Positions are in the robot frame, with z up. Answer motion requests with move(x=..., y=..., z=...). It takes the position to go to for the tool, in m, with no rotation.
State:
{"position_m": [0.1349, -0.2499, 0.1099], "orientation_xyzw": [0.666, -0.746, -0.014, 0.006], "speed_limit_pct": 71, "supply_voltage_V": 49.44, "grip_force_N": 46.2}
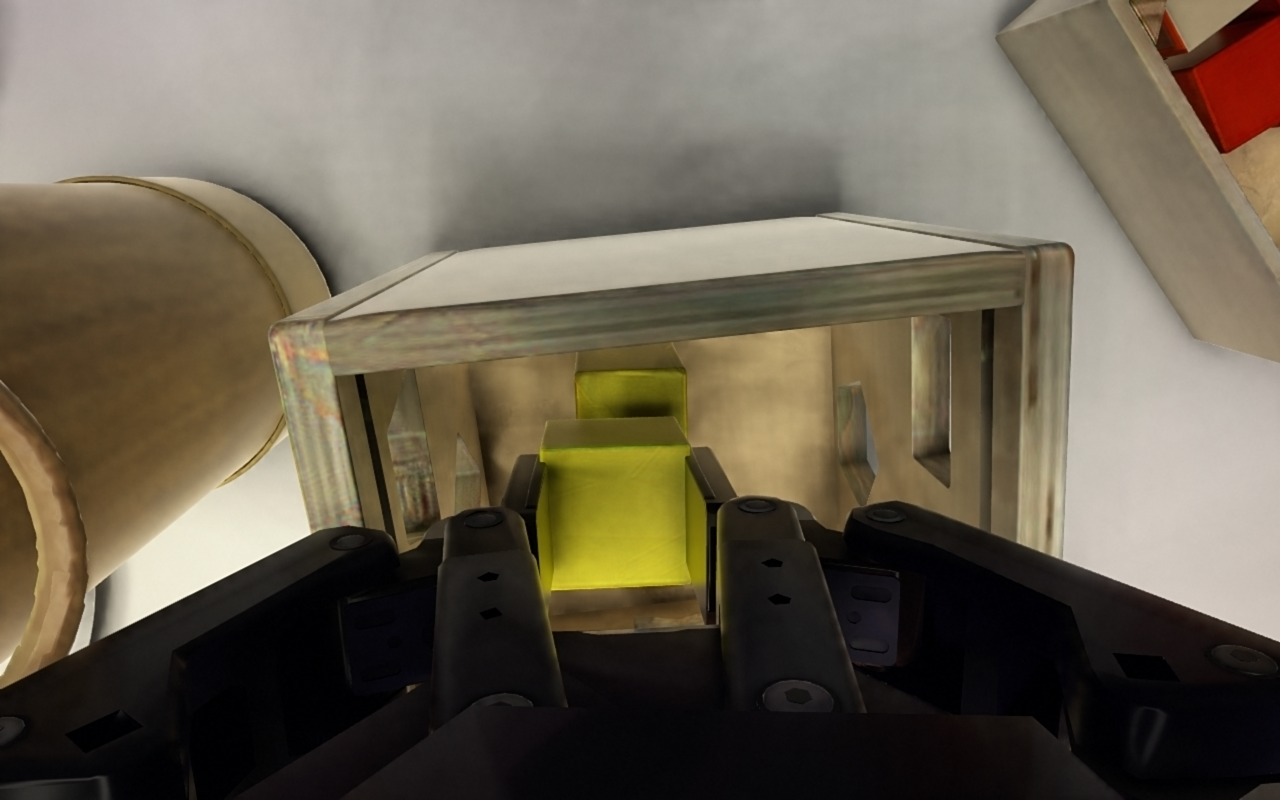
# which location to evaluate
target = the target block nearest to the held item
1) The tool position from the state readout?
[0.1349, -0.2499, 0.1099]
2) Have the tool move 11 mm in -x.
move(x=0.1239, y=-0.2499, z=0.1099)
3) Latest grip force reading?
46.2 N
